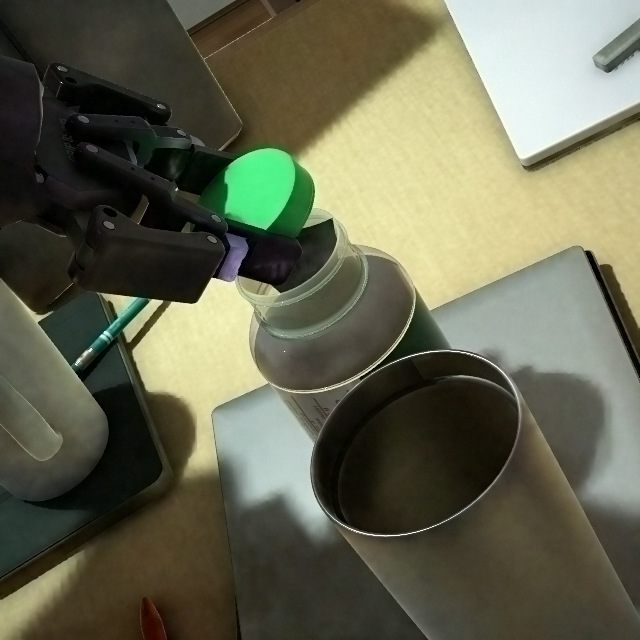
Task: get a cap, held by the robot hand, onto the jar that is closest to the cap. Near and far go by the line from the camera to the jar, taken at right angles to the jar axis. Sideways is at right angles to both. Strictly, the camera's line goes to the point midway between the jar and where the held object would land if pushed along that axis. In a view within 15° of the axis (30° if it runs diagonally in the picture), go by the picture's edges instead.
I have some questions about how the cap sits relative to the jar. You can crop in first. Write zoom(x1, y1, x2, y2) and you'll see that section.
zoom(140, 100, 380, 340)
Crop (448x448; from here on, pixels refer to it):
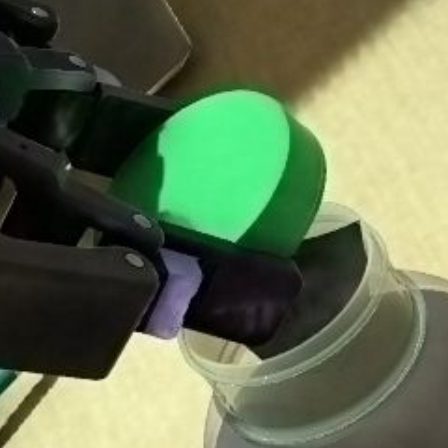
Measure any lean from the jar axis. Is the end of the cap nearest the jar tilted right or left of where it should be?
right
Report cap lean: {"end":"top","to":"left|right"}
{"end":"top","to":"left"}
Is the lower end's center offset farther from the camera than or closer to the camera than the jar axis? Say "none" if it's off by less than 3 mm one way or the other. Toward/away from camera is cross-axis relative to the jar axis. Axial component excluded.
Farther
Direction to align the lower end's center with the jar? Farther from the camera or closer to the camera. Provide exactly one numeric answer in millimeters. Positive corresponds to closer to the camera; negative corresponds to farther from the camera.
21.9
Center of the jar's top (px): (272, 282)
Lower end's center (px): (222, 220)
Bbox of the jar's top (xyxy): [175, 199, 372, 368]
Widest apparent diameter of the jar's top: 223 px
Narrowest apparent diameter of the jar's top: 137 px
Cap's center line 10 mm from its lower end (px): (198, 195)
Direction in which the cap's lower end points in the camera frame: [0.55, 0.54, 0.64]
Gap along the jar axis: 6.7 mm
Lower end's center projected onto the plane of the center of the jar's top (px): (235, 239)
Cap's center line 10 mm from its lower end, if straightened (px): (203, 191)
